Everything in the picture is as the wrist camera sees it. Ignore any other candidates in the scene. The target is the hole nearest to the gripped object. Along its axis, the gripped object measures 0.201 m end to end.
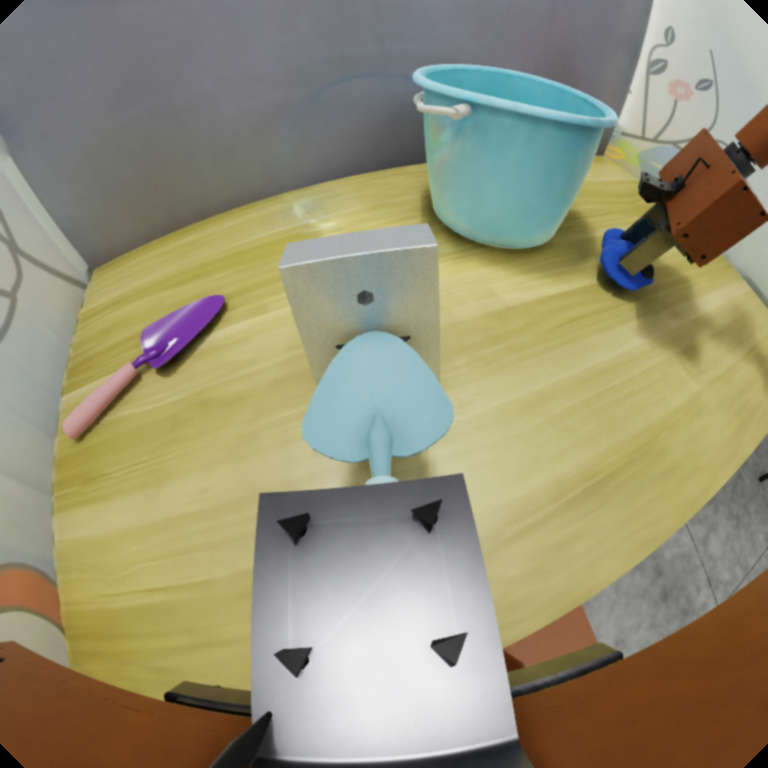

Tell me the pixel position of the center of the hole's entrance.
(373, 347)

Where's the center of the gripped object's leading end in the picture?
(371, 332)

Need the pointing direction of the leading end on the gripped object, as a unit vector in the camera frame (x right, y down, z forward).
[-0.07, -0.73, 0.68]

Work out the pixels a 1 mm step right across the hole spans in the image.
1.6

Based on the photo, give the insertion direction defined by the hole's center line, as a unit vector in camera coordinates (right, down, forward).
[-0.06, -0.72, 0.70]

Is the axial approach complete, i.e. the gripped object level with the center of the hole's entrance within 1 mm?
Yes

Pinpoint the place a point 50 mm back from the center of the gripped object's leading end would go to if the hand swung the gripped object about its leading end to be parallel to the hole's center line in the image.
(375, 391)

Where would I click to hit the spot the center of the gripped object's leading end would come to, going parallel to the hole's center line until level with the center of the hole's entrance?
(371, 332)

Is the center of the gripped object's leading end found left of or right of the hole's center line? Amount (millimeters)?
Left, 1 mm

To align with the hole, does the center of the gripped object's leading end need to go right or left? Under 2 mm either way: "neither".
neither

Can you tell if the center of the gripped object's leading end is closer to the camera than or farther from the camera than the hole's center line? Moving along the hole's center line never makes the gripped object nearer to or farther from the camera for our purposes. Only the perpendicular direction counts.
Closer

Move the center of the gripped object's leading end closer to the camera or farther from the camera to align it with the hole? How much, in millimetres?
Farther, 12 mm

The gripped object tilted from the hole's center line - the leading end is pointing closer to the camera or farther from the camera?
Closer

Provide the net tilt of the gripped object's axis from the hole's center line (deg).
1.6 degrees
